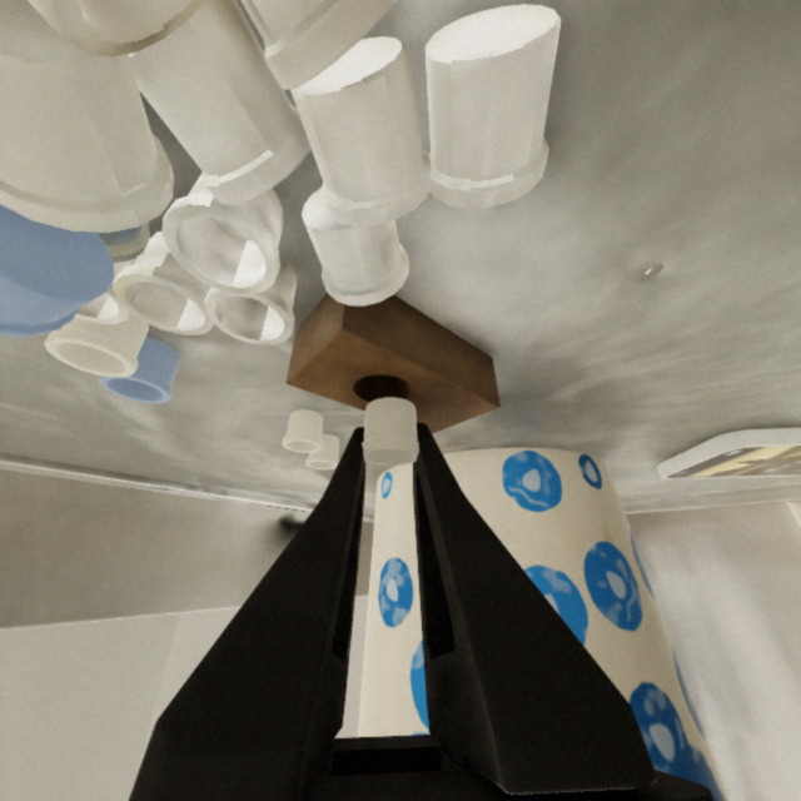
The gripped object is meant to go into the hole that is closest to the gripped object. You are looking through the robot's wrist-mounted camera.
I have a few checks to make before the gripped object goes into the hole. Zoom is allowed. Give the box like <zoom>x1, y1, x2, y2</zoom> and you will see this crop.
<zoom>320, 340, 450, 470</zoom>
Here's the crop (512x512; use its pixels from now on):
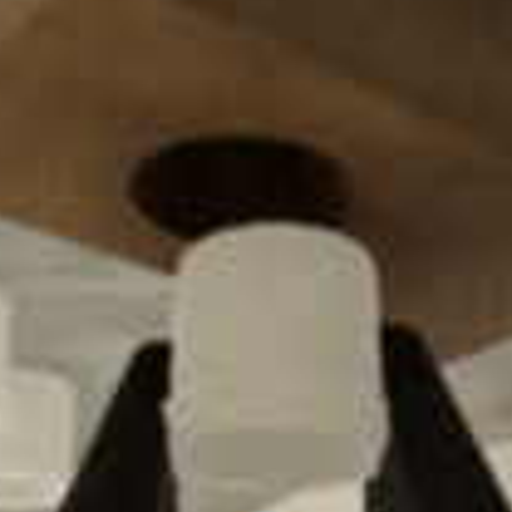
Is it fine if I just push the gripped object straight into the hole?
No. Shift the gripped object 2.9 mm left and 8.9 mm to the near side. Then push it straight in.
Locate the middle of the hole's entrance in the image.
x=243, y=195
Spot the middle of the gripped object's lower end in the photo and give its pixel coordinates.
x=277, y=267
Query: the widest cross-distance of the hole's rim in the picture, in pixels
227
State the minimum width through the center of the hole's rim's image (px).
113
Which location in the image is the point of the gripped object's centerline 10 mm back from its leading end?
x=276, y=376
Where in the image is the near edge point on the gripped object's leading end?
x=279, y=219
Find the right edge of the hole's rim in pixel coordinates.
x=357, y=199
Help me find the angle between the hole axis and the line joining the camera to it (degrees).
60
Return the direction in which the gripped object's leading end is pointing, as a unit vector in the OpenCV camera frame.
[-0.01, -0.88, 0.47]
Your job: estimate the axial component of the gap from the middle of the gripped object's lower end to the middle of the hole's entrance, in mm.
1.8
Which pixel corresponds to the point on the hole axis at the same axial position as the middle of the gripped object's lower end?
x=243, y=215
